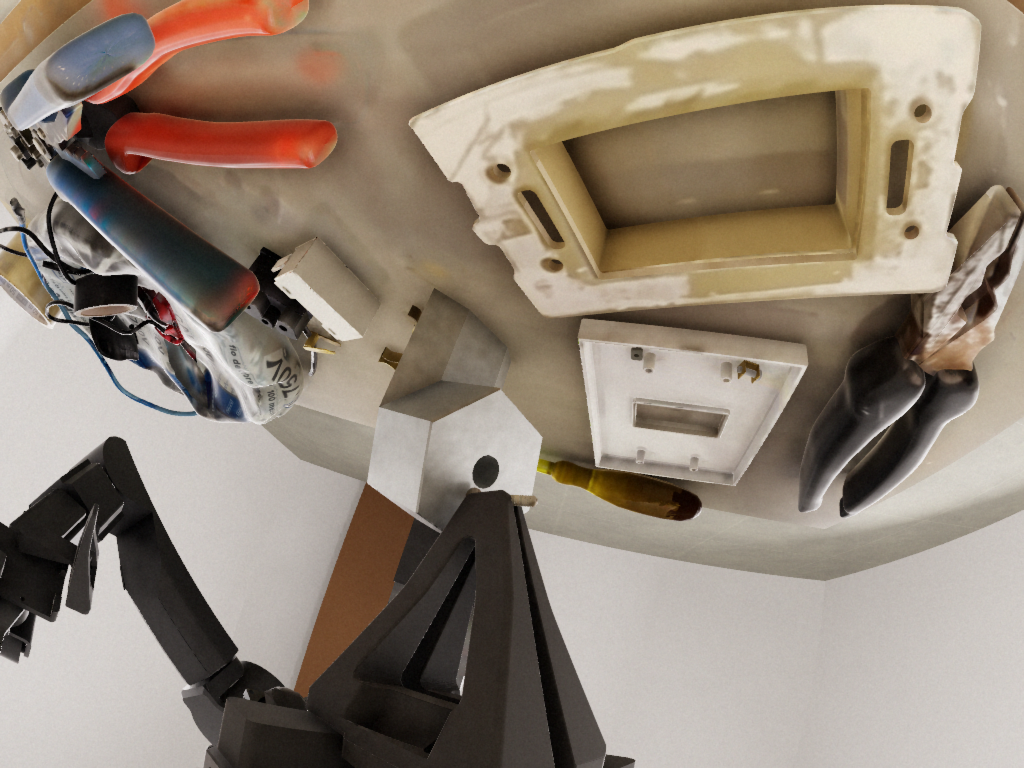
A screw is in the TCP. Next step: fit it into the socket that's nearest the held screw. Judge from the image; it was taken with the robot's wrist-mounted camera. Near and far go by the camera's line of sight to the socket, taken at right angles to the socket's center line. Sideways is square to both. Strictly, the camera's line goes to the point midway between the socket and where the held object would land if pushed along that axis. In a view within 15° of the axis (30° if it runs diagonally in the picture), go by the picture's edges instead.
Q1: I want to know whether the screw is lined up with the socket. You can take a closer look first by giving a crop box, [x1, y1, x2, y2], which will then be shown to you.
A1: [400, 440, 560, 600]
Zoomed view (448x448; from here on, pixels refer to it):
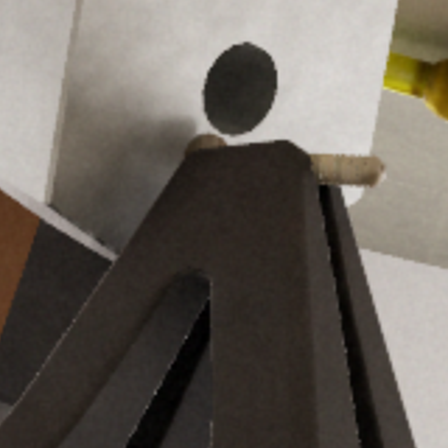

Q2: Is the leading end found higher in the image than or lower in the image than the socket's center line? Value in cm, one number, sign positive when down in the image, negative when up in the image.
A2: 0.90

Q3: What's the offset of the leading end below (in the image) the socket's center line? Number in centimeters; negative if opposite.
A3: 0.90
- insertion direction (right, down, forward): [-0.67, -0.08, 0.74]
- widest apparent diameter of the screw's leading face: 57 px
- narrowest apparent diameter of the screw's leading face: 40 px

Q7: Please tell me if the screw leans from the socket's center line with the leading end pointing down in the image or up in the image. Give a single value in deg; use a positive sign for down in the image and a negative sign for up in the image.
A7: 14

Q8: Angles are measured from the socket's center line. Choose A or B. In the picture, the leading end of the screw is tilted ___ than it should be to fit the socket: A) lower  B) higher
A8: A

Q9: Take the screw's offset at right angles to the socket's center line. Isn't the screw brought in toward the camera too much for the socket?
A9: Yes

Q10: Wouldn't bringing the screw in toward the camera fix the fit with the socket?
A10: No
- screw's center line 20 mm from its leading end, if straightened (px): (324, 215)
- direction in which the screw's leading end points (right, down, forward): [-0.77, 0.12, 0.62]
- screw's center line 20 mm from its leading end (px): (345, 170)
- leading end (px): (198, 161)
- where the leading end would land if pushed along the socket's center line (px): (193, 159)
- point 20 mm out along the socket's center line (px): (368, 133)
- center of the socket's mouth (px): (240, 89)

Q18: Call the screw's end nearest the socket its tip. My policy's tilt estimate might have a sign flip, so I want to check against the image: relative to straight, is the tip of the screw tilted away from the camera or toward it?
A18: The tip is tilted toward the camera.
